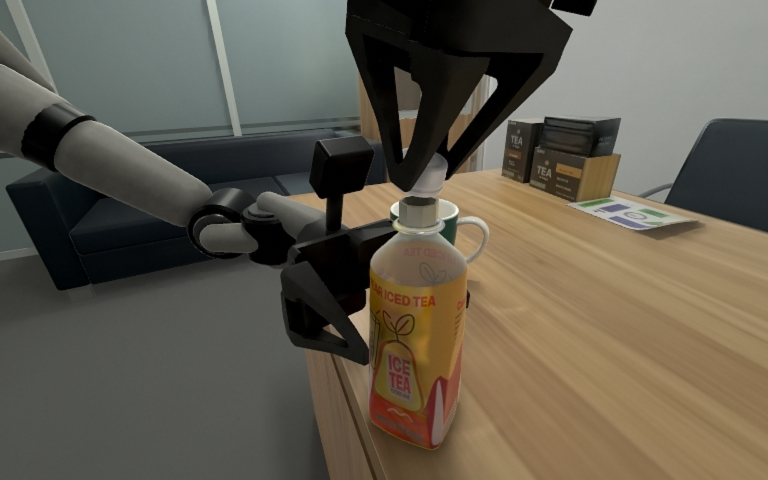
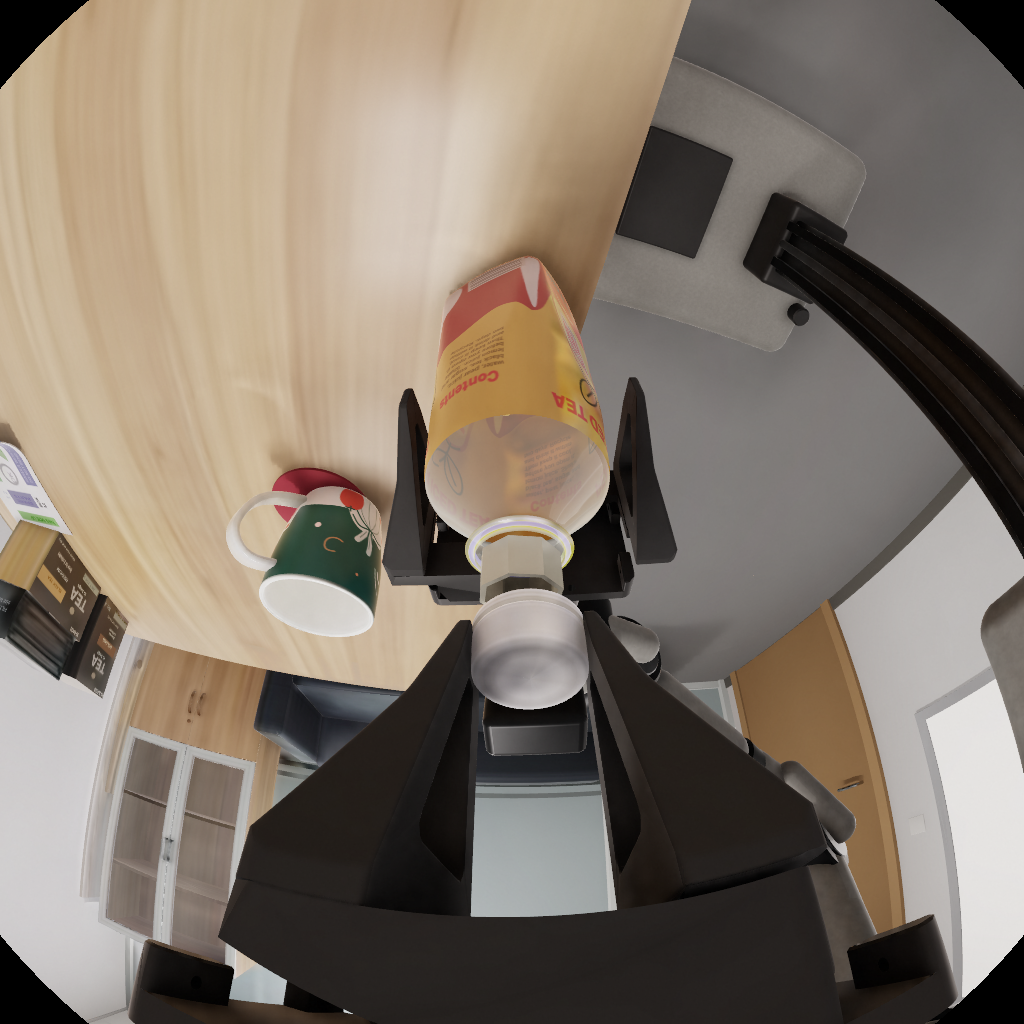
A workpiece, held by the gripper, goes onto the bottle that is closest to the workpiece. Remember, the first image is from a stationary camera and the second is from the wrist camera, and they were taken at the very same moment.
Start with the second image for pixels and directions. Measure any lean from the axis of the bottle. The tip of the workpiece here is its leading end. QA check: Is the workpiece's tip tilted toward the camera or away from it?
The tip is tilted 18° away from the camera.
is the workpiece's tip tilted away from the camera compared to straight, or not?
yes
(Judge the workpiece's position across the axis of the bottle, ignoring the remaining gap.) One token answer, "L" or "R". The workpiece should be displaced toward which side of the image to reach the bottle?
L
